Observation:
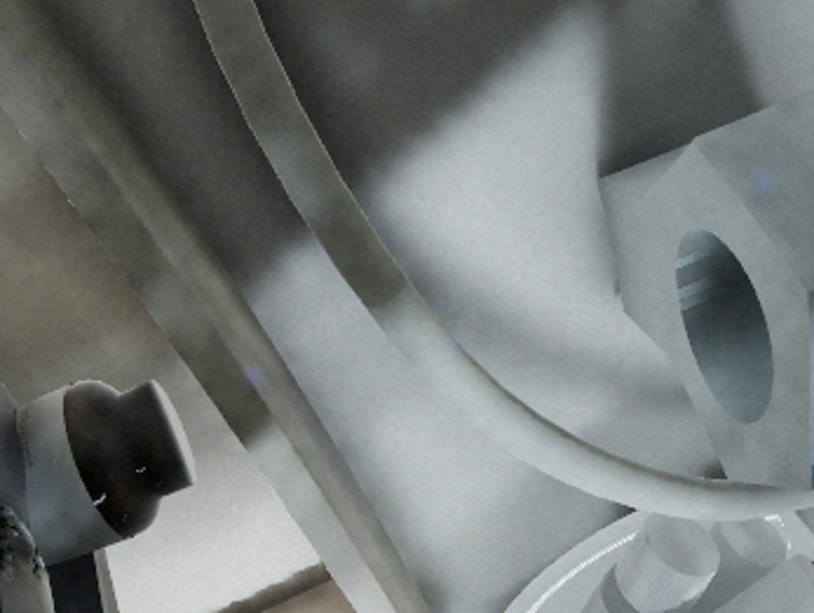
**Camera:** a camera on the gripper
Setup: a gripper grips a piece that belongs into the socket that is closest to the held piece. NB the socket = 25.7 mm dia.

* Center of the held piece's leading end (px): x=173, y=432
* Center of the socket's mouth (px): x=721, y=327
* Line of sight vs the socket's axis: 64°
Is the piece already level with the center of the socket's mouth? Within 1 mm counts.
No
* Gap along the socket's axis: 76.0 mm
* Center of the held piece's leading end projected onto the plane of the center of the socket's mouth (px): x=685, y=252
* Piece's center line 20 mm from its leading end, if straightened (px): x=50, y=466
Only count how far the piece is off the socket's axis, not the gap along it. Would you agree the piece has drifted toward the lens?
No
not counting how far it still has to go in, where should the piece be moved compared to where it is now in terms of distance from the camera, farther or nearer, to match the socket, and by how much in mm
nearer, 3.6 mm
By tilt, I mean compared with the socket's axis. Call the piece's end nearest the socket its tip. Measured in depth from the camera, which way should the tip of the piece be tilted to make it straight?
Toward the camera
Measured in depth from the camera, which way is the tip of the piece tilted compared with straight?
Away from the camera
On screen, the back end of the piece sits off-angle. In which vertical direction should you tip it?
Up
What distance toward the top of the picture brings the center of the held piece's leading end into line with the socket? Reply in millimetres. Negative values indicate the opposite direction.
-10.8
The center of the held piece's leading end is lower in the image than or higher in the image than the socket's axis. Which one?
Higher
